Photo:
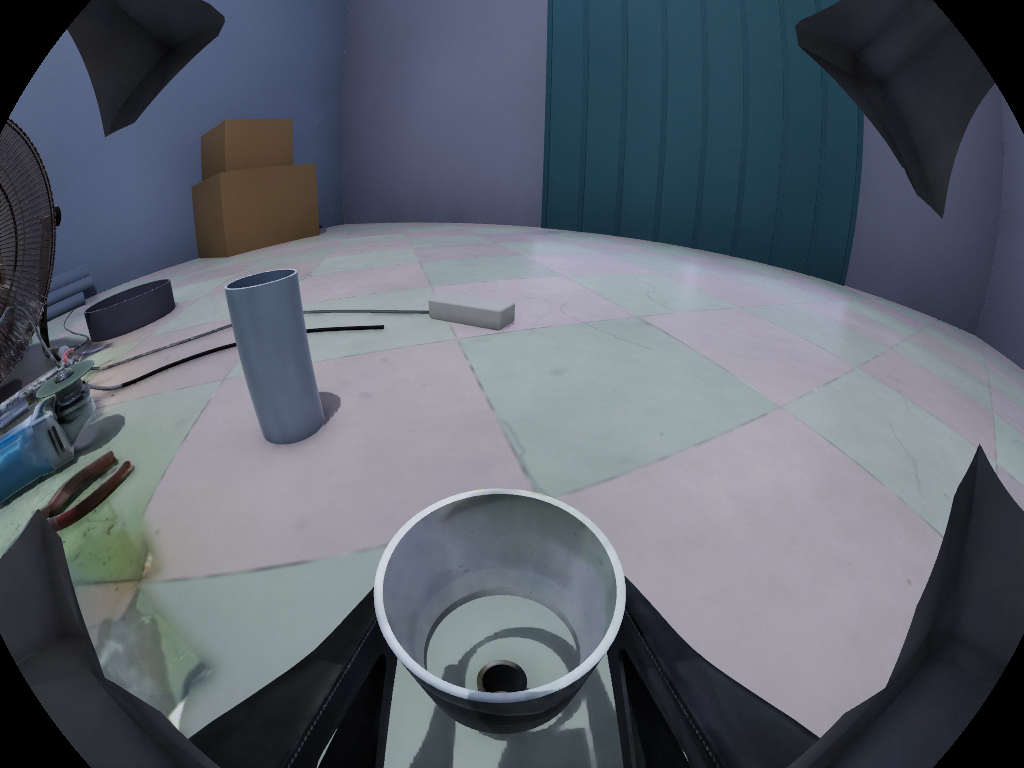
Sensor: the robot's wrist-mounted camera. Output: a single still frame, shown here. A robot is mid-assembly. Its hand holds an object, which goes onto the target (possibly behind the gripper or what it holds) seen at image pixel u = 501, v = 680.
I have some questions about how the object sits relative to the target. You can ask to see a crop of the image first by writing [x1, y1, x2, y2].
[400, 518, 650, 768]
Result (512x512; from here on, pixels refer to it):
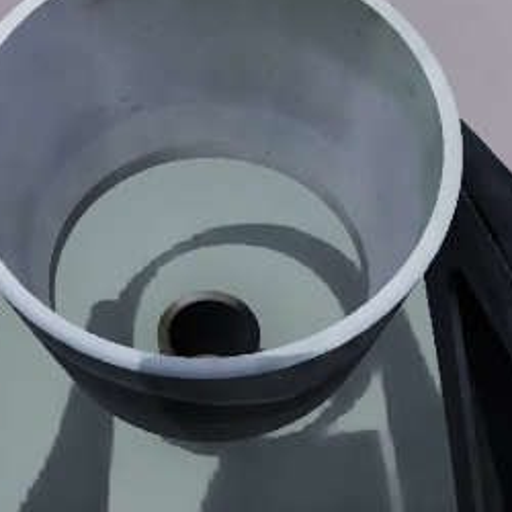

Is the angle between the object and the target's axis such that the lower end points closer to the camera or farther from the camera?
farther

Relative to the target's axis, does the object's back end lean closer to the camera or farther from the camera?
closer

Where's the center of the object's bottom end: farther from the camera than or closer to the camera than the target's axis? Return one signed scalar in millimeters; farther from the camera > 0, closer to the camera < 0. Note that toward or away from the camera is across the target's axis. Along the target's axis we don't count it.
+2.9

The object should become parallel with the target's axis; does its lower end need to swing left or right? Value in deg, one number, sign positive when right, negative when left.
-1
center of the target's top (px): (208, 333)
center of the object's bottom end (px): (209, 287)
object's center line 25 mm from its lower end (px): (207, 236)
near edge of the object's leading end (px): (207, 442)
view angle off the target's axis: 19 deg
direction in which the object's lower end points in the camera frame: [-0.01, 0.84, 0.54]
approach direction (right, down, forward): [-0.02, 0.88, 0.47]
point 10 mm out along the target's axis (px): (208, 315)
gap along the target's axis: 16.1 mm
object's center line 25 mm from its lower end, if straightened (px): (210, 222)
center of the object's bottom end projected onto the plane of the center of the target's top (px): (208, 319)
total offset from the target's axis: 2.9 mm
